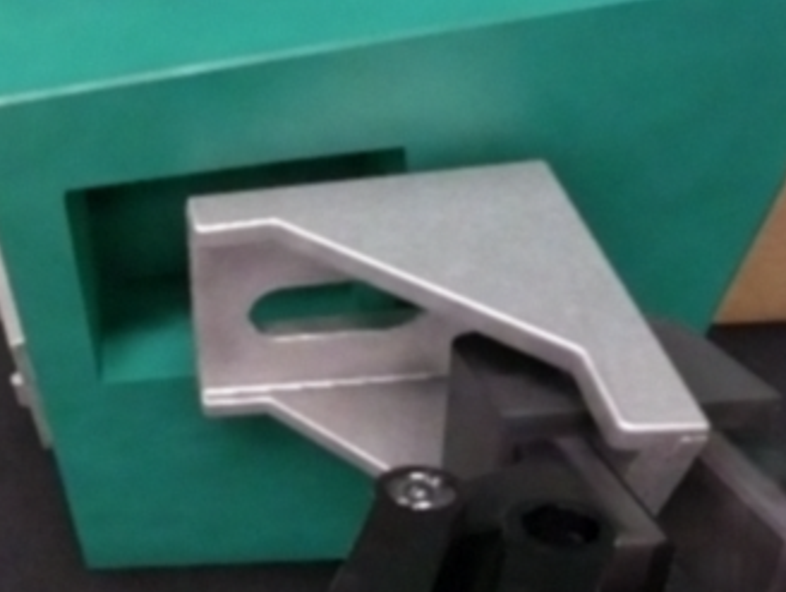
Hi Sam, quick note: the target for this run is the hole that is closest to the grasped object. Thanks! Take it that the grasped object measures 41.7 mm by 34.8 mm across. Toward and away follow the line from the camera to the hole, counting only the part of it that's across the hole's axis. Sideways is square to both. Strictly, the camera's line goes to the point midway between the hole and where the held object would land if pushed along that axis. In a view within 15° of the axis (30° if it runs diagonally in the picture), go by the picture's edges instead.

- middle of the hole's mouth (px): (237, 280)
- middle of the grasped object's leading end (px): (347, 275)
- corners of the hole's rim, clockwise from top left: (61, 190), (427, 140), (390, 358), (99, 383)
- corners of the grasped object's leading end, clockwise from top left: (208, 267), (502, 236), (489, 283), (209, 310)
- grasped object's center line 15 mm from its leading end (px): (370, 357)
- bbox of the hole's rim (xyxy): [61, 140, 427, 383]
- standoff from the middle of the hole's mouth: 0.8 mm
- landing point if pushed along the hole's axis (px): (346, 271)
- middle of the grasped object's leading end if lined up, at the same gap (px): (238, 284)
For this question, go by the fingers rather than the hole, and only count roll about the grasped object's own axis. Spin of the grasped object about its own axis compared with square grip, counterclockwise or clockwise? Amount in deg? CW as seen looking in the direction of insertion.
0°
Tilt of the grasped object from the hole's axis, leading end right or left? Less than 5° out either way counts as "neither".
neither
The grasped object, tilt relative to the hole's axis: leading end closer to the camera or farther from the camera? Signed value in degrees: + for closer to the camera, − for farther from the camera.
1
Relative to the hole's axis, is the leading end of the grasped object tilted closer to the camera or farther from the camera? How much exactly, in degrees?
1° closer
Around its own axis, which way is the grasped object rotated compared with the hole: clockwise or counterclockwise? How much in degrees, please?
0°
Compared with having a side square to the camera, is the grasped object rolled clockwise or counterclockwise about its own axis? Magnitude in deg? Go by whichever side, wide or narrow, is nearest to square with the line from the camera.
16° clockwise
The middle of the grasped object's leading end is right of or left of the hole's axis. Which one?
right
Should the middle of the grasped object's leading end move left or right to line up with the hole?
left
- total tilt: 2°
